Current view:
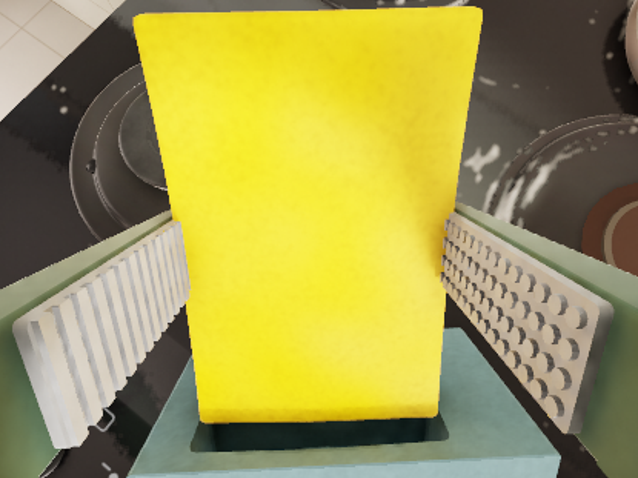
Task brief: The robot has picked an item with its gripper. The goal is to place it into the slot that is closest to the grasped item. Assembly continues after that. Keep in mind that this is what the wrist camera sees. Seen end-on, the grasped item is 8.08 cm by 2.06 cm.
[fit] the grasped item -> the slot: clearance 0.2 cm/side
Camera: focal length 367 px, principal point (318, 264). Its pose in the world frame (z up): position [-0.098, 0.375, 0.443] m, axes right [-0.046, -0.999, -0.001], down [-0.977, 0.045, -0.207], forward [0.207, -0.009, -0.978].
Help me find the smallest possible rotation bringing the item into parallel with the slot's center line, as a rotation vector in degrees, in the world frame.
[0, 0, 1]
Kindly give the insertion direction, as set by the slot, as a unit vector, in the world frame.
[-0.85, 0.00, -0.52]
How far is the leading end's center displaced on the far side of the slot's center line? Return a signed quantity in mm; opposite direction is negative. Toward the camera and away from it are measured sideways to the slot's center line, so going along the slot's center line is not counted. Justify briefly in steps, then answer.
Leading end at (318, 403), slot at (319, 420)
Gap along the axis ≈ 2.7 mm
Pushed straight in, it lands at (319, 409)
Its miss has a component of 10.9 px away from the camera
Scale that way ≈ 2.03 px/mm
Offset = 10.9 / 2.03 = 5.4 mm
Answer: 5.4
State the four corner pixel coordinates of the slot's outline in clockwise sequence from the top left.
(206, 401), (429, 391), (453, 442), (186, 455)
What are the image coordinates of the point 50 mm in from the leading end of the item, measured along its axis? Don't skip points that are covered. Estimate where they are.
(315, 273)
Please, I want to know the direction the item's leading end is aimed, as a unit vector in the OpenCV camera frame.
[0.02, 0.94, 0.34]
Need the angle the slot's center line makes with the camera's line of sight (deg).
47 degrees
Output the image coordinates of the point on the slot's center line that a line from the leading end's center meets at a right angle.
(318, 413)
